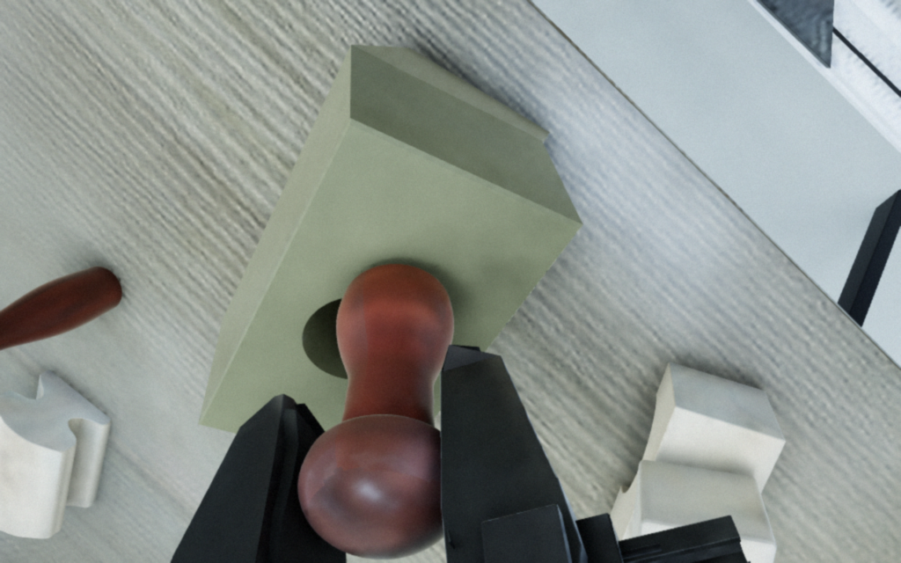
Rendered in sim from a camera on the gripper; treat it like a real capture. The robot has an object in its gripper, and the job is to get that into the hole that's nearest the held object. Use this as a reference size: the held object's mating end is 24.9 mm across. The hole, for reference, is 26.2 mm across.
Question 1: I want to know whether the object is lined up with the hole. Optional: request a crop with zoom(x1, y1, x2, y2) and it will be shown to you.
zoom(160, 53, 670, 563)
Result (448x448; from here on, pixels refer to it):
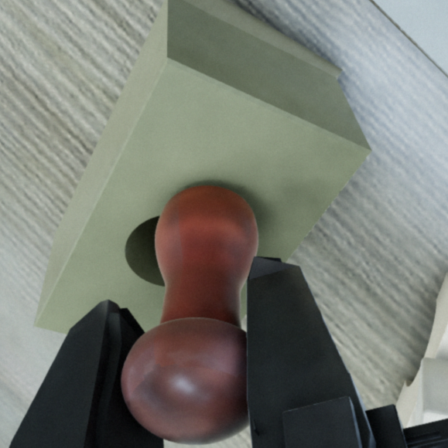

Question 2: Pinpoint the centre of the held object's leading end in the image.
(208, 222)

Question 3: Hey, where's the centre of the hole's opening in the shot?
(175, 252)

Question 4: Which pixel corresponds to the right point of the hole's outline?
(224, 249)

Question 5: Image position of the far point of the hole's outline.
(177, 287)

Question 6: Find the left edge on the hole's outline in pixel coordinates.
(125, 254)

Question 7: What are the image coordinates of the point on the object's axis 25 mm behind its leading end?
(202, 294)

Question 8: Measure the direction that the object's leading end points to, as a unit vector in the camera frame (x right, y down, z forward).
[-0.02, -0.61, 0.79]

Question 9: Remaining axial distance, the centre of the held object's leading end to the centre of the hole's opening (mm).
2.3 mm

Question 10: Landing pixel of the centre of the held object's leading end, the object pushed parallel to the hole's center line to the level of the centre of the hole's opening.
(207, 216)

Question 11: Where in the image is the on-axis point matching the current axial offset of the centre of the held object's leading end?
(175, 258)

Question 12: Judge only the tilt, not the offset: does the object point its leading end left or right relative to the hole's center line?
Right

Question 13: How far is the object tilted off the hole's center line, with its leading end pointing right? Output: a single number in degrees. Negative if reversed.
5

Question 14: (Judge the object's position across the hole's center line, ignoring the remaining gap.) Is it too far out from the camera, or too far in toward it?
Too far in toward the camera, 11.8 mm.

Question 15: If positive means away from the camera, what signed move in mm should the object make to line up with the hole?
+11.8 mm

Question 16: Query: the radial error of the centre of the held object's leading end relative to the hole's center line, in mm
14.7

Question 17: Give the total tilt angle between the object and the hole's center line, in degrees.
5
